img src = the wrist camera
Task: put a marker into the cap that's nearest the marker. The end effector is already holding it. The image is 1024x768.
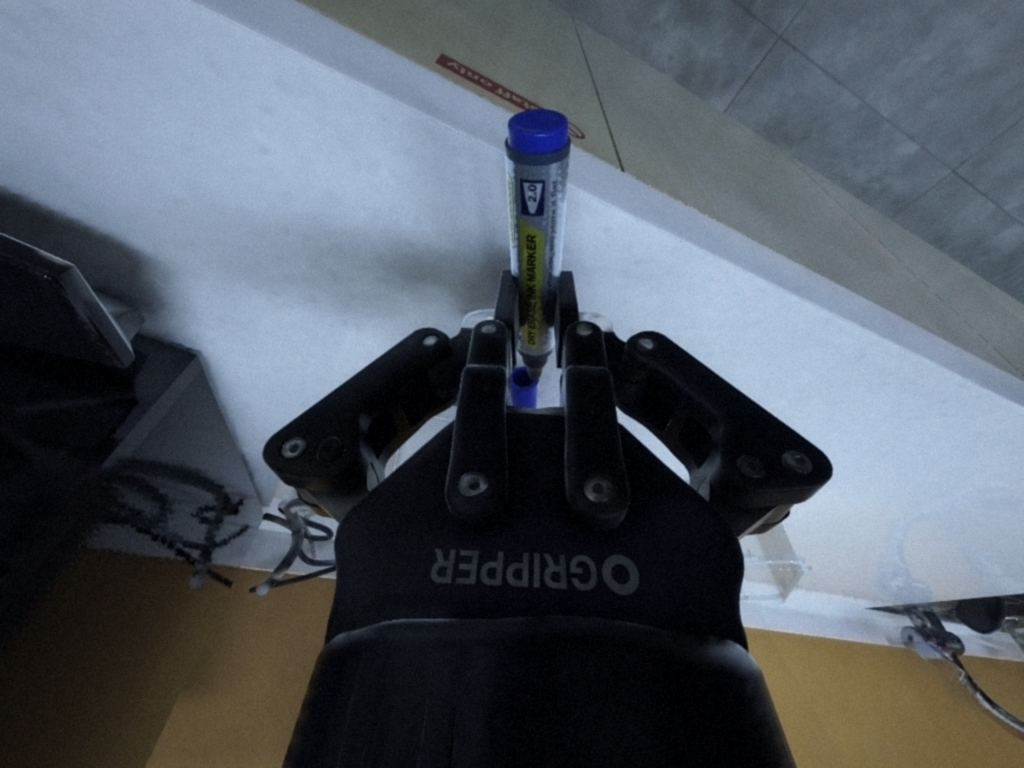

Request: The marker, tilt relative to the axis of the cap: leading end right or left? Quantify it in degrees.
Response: 0 deg

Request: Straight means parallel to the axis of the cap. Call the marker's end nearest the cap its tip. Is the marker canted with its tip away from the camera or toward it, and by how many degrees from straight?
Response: Tip away from the camera, 4°

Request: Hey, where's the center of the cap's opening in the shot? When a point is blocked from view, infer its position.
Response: (523, 378)

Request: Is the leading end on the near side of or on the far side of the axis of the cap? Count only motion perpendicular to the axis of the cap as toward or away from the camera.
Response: near side

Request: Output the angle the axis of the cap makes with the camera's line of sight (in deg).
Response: 39 deg

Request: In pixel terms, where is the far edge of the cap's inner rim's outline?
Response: (523, 369)

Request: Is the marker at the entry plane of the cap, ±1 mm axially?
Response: no

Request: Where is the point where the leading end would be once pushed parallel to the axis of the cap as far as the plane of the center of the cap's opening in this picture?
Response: (534, 393)

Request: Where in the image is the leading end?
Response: (534, 382)

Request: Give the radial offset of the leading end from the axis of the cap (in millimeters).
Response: 13.0 mm
